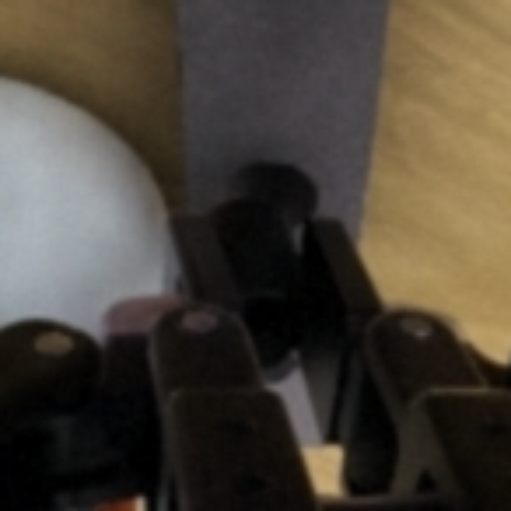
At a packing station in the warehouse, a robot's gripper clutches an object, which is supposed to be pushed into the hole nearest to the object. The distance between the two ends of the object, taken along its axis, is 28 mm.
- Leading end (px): (245, 227)
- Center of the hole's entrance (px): (269, 199)
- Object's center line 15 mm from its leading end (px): (253, 293)
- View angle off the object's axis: 46 deg
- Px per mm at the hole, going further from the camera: 3.9
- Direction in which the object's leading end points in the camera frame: [0.03, -0.77, 0.64]
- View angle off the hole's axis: 45 deg
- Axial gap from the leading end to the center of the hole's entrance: 8.8 mm
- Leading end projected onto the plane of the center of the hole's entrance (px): (246, 192)

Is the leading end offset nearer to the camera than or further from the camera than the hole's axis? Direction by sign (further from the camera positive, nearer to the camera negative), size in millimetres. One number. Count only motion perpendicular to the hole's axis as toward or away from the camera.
-1.4

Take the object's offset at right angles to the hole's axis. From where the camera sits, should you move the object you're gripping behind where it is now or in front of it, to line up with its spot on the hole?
Behind

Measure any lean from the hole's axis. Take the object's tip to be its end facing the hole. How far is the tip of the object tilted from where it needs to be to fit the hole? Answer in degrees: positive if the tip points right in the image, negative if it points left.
-7°

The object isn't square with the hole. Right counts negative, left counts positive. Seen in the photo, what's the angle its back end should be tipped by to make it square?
7°
